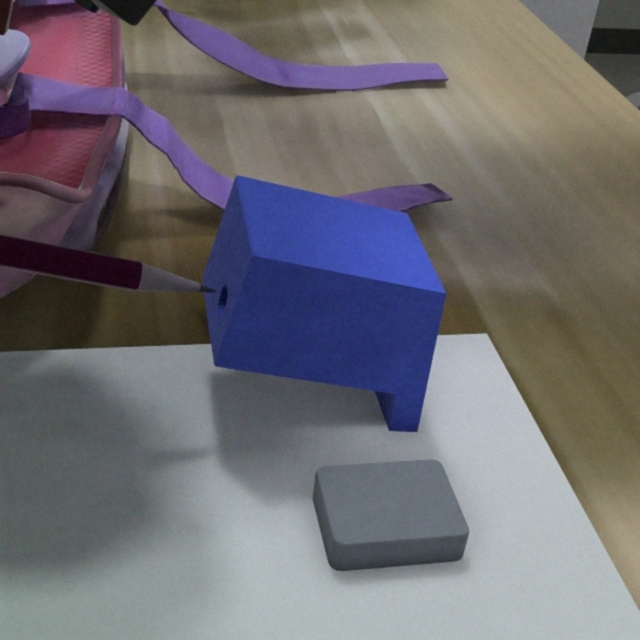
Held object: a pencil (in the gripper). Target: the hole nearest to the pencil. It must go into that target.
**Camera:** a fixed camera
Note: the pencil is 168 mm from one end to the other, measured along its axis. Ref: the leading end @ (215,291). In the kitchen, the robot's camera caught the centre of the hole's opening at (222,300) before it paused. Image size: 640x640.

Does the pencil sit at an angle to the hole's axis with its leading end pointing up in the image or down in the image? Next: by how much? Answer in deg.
0°

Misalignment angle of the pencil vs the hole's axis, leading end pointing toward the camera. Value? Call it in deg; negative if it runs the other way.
-1

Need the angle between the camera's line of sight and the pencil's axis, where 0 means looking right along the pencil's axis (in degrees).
76

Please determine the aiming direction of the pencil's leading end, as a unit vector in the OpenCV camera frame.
[0.92, 0.17, 0.36]

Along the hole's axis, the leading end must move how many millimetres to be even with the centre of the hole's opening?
2.6 mm

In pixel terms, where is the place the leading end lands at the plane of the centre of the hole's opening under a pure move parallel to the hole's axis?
(224,292)
